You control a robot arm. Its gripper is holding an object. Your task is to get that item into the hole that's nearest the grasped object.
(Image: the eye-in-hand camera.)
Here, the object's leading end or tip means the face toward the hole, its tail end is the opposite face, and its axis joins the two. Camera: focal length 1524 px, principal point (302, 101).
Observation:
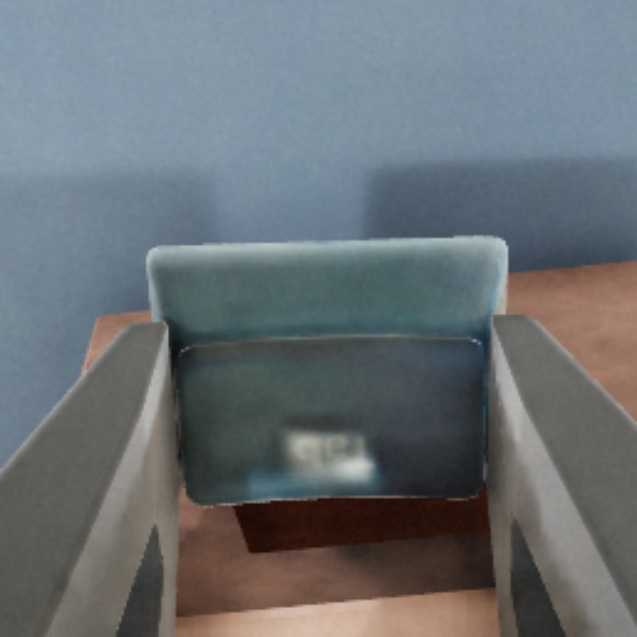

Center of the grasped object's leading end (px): (333, 469)
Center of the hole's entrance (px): (401, 492)
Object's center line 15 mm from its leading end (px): (328, 303)
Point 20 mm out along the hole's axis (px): (377, 271)
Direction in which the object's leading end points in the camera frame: [0.03, 0.92, 0.38]
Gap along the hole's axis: 5 mm
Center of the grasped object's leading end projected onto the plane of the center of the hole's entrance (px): (339, 522)
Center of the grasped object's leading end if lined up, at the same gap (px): (395, 440)
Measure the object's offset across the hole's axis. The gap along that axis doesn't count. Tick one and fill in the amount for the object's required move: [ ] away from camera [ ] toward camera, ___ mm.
Away from camera, 3 mm
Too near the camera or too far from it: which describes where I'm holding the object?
Too near the camera.
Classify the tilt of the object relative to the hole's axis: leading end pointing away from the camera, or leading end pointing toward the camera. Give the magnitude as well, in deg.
Away, 3°
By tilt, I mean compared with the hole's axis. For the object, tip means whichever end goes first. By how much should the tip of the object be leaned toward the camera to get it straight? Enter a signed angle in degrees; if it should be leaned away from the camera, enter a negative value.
3°
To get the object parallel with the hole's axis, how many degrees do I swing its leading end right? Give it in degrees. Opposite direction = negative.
5
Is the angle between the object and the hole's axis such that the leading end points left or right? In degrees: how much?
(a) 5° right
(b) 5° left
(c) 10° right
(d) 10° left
b
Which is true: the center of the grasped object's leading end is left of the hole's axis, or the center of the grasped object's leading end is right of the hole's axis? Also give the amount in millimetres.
Left, 5 mm
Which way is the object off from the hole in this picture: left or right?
left
